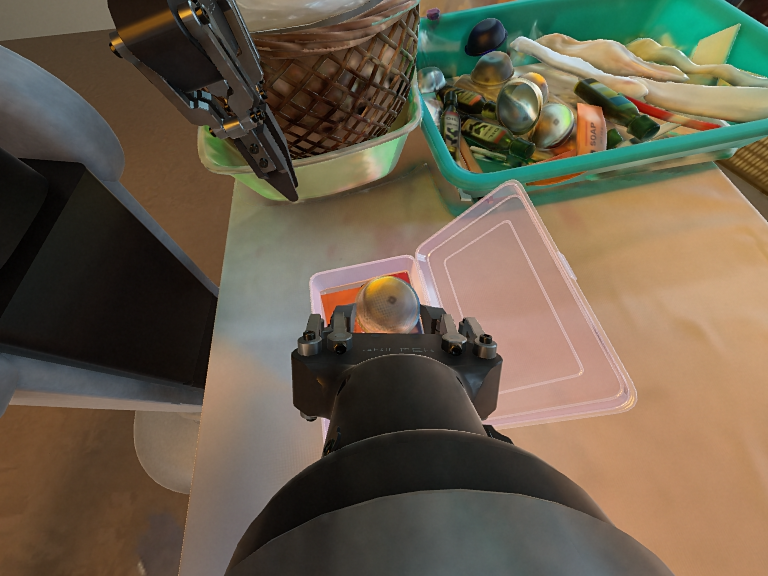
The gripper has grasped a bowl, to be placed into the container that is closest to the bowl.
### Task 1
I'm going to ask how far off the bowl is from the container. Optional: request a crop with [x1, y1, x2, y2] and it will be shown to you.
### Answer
[220, 176, 620, 576]
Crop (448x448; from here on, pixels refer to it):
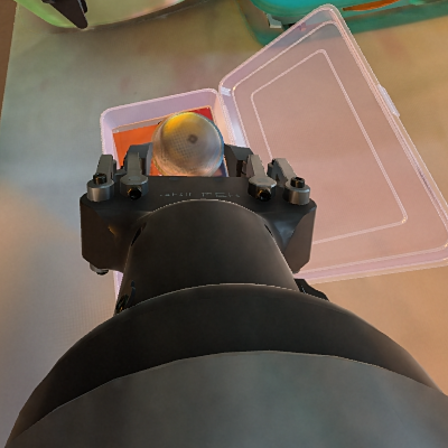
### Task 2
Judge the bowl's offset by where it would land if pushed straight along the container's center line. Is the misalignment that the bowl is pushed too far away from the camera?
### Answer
Yes
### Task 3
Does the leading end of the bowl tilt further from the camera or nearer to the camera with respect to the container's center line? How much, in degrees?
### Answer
6° further
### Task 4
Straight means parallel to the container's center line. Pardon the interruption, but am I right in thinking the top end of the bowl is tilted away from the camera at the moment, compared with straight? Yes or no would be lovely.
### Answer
No
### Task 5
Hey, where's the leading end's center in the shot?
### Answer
x=187, y=146
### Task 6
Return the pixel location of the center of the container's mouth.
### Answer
x=174, y=184
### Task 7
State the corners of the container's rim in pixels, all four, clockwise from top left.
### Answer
x=101, y=110, x=215, y=87, x=270, y=280, x=120, y=313
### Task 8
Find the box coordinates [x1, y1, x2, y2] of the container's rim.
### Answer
[101, 87, 270, 313]
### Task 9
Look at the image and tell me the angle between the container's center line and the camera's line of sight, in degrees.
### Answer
15
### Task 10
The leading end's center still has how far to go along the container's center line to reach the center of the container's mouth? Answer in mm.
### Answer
Hard to tell from this far: about 0 to 18 mm. A closer look would settle it.
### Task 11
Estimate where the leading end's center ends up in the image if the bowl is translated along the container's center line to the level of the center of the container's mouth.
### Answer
x=188, y=152
